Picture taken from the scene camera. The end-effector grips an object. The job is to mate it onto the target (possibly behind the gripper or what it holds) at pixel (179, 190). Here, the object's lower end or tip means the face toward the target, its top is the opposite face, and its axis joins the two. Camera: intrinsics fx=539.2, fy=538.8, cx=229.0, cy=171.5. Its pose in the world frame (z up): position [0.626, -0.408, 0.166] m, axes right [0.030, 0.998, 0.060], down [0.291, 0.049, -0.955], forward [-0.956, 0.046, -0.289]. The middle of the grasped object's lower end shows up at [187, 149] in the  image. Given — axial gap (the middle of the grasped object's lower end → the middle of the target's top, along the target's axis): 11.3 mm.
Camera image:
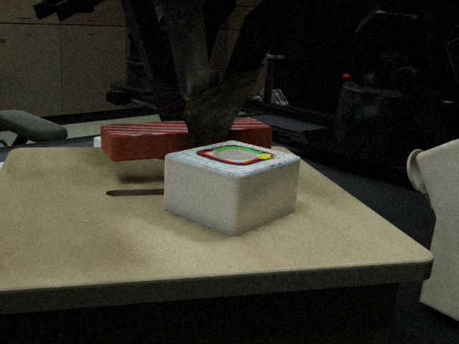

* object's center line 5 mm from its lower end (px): [188, 138]
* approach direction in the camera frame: [-0.06, 0.96, 0.29]
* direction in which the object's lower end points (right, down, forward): [-0.03, 0.96, 0.29]
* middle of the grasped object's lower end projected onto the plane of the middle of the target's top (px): [186, 172]
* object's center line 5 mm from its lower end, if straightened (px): [188, 138]
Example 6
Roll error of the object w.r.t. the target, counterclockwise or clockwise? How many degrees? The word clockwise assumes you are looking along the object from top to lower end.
9° counterclockwise
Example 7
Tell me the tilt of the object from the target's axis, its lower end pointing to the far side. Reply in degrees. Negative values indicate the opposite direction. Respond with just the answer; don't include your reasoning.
0
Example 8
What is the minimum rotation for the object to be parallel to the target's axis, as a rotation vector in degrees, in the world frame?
[-1, 0, 0]
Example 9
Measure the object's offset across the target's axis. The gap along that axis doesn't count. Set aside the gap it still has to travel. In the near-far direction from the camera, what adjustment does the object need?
Move it nearer the camera.
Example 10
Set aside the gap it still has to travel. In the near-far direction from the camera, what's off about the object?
It's too far from the camera.
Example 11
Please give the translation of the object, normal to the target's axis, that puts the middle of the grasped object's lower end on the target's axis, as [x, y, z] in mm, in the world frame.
[25.8, -2.0, 0.0]
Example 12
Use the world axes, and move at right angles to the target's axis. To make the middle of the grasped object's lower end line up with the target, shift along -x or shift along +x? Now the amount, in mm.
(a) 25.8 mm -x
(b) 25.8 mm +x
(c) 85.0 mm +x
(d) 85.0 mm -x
b
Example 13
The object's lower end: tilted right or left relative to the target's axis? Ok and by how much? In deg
1° right
